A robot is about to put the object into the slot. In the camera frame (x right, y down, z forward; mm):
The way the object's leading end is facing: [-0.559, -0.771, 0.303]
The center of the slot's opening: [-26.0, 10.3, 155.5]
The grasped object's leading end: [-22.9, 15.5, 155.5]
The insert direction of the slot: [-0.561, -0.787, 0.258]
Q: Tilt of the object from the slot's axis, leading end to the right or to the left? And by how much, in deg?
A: 0°

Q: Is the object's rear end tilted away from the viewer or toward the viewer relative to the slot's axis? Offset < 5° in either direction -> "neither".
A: neither

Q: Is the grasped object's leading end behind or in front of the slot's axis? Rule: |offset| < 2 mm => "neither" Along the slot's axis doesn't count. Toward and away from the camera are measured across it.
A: neither
